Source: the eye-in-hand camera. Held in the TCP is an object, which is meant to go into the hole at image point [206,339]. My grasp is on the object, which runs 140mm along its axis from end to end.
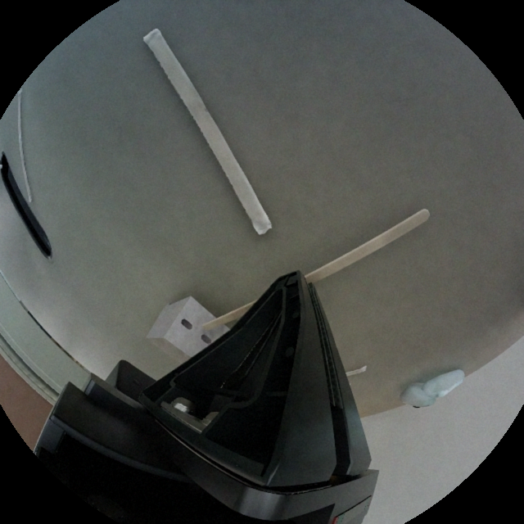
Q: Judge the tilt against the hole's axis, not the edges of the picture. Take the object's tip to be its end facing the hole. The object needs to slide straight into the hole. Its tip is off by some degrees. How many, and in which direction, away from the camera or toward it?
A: 9 degrees, toward the camera.
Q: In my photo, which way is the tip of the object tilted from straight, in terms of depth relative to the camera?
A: Toward the camera
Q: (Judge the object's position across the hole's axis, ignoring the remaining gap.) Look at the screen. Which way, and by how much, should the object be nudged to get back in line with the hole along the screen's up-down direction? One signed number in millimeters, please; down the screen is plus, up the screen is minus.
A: +8 mm
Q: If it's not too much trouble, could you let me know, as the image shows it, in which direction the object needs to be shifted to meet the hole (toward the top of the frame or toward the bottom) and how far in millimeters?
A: Toward the bottom of the frame, 8 mm
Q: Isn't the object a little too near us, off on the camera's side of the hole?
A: Yes
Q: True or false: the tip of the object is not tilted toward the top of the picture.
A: True
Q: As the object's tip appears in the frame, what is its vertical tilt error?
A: Tip tilted down
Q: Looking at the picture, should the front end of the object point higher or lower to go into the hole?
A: higher
